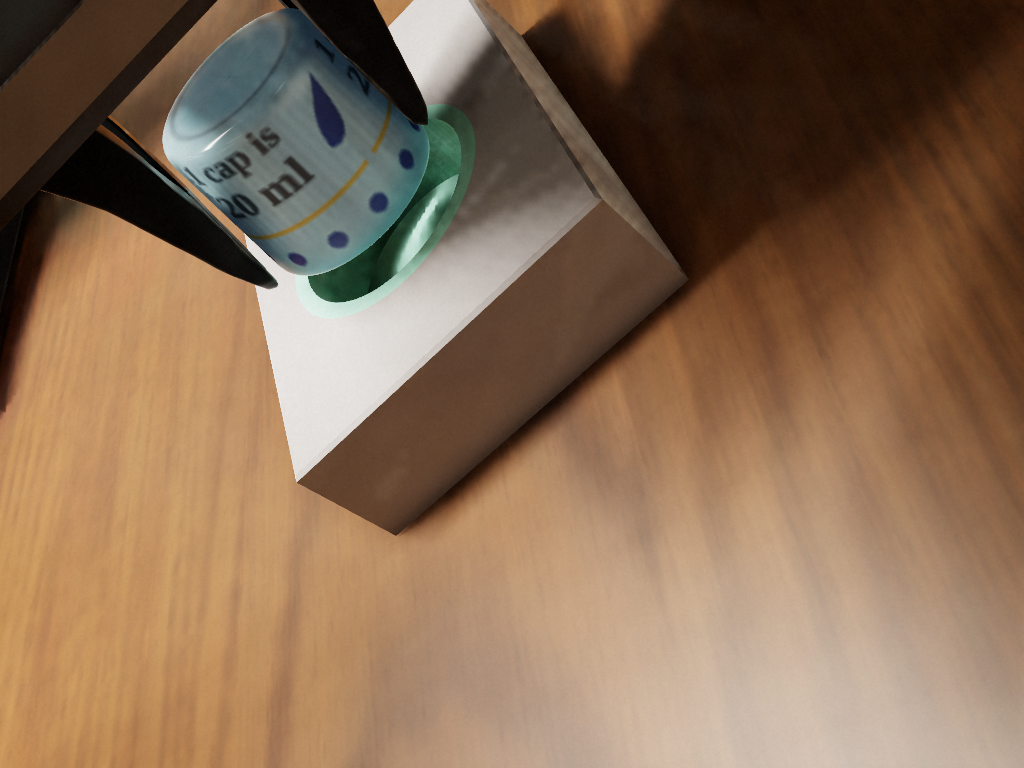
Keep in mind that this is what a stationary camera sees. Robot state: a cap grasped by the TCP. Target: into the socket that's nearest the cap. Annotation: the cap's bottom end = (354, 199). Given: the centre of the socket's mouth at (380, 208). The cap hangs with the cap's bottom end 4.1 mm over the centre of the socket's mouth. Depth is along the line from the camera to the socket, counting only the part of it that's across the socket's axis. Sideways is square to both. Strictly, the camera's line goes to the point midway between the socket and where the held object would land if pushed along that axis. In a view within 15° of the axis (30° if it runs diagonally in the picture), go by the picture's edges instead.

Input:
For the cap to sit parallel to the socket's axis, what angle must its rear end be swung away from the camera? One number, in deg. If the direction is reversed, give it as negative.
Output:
1

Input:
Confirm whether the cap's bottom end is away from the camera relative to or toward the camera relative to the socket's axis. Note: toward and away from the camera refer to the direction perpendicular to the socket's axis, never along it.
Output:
Away

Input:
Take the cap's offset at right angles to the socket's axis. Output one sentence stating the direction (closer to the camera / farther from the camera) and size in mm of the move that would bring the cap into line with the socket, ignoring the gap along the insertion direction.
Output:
Move it 2.0 mm closer to the camera.

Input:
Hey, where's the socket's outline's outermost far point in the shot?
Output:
(341, 179)

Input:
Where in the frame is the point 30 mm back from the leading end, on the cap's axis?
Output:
(229, 78)

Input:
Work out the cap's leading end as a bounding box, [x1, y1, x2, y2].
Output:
[280, 122, 433, 279]

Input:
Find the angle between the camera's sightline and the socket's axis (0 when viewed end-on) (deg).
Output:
62 degrees

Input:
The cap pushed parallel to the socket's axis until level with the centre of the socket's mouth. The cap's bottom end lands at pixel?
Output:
(371, 212)

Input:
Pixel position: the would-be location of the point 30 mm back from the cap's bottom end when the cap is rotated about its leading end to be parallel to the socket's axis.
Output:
(215, 93)

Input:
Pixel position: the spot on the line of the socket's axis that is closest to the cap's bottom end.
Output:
(363, 195)
